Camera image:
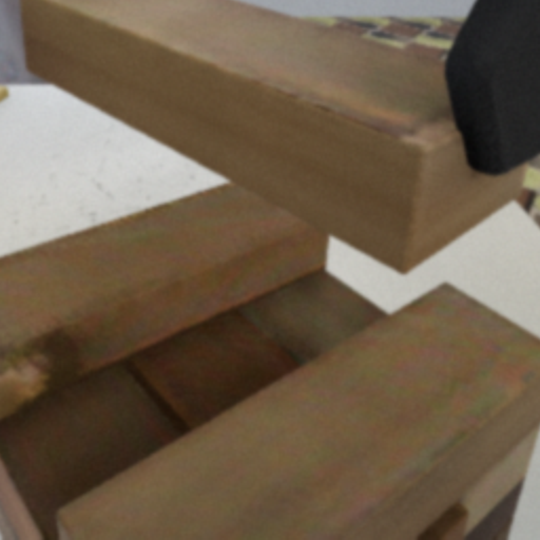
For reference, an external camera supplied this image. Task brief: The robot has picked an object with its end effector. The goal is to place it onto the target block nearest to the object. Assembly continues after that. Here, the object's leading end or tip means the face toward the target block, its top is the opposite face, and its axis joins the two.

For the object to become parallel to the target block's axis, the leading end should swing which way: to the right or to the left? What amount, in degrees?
0°

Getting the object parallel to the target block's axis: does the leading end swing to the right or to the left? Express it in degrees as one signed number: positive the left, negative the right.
0

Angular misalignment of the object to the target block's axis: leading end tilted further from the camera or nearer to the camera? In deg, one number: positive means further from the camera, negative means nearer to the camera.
0

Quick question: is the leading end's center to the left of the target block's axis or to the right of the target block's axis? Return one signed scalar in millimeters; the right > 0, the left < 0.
-1.1

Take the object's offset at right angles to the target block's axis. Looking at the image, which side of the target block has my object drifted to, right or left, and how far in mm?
Left, 1.1 mm

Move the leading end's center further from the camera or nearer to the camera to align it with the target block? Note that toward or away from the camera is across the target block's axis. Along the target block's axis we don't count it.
Further

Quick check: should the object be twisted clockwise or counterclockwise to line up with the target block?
clockwise

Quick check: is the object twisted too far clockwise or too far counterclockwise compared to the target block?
counterclockwise
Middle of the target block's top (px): (234, 380)
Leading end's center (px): (233, 124)
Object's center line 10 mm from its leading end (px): (235, 50)
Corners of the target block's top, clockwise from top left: (129, 362), (238, 309), (344, 398), (229, 475)
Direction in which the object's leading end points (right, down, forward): [-0.05, 0.91, 0.41]
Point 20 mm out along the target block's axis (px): (237, 278)
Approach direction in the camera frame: [-0.05, 0.91, 0.41]

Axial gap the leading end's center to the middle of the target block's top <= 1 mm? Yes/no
No
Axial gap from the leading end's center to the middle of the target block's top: 46.2 mm
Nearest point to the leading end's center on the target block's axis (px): (242, 116)
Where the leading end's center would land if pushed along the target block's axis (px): (227, 392)
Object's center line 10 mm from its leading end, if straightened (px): (235, 50)
